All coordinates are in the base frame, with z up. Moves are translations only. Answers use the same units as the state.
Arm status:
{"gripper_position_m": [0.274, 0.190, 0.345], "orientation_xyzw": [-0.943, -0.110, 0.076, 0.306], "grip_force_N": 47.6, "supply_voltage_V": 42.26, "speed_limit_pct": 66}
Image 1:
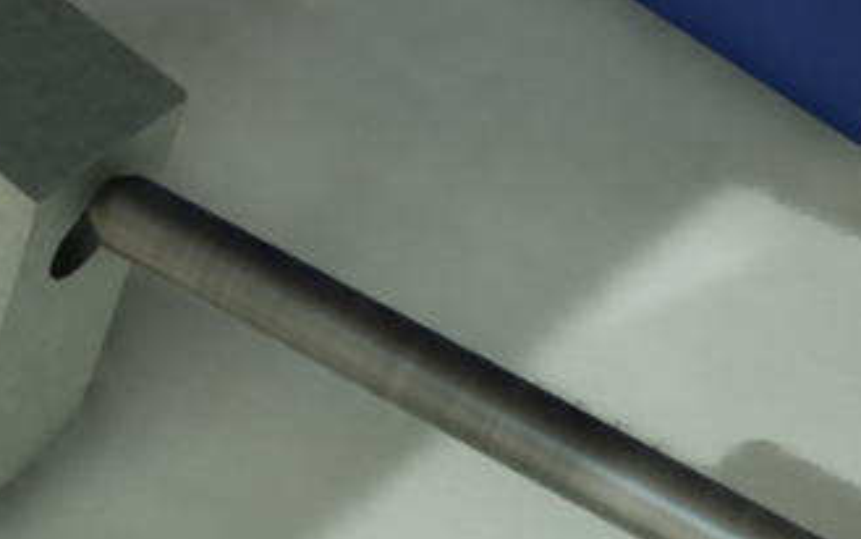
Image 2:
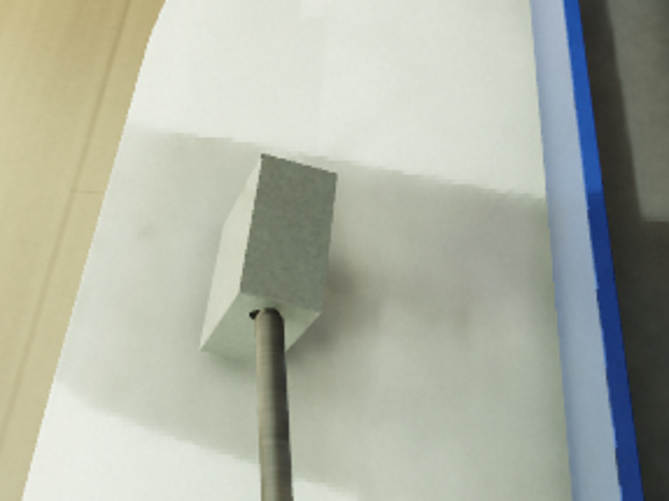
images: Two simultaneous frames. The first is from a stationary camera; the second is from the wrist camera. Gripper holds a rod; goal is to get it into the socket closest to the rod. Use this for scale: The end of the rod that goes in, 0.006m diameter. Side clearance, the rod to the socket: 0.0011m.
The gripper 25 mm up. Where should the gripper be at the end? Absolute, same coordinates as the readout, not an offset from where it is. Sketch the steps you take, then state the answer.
Now at [0.274, 0.190, 0.345]
Move by [0.000, 0.000, 0.025]
x: 0.274 + 0.000 = 0.274
y: 0.190 + 0.000 = 0.190
z: 0.345 + 0.025 = 0.370
So: [0.274, 0.190, 0.370]
